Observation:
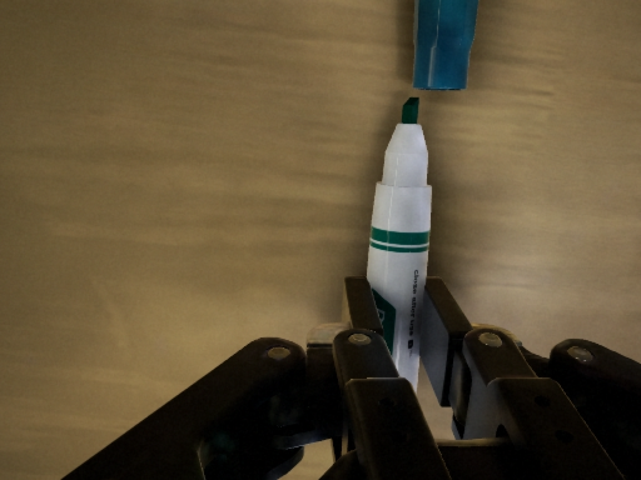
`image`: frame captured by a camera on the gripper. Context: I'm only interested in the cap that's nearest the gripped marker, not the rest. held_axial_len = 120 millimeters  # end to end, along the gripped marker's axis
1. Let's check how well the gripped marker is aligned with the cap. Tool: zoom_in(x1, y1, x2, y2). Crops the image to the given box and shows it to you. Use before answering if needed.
zoom_in(320, 10, 490, 180)
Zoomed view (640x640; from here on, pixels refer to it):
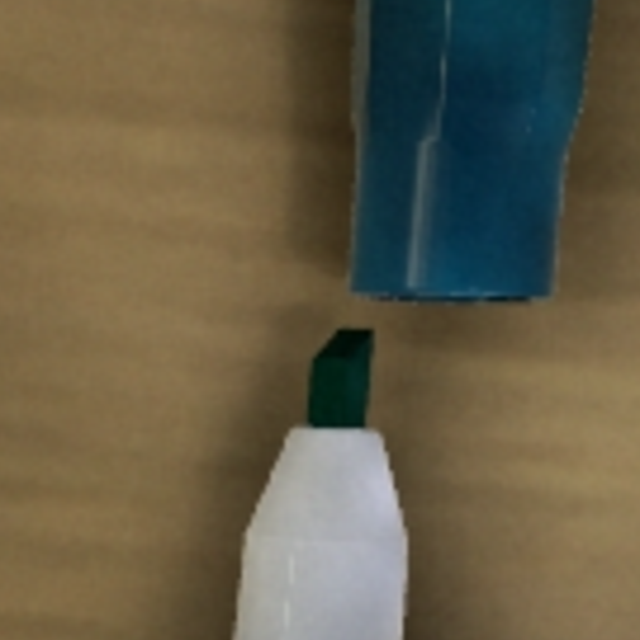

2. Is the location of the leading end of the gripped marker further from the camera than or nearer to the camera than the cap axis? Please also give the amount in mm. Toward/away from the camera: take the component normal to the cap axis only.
Unclear from this view: somewhere between 18.0 mm nearer and 9.0 mm further. A closer look or another angle would help.

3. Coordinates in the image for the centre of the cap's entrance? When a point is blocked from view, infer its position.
(449, 298)

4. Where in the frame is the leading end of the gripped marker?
(349, 326)

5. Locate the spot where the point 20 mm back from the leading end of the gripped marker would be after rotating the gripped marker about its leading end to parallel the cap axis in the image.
(330, 596)
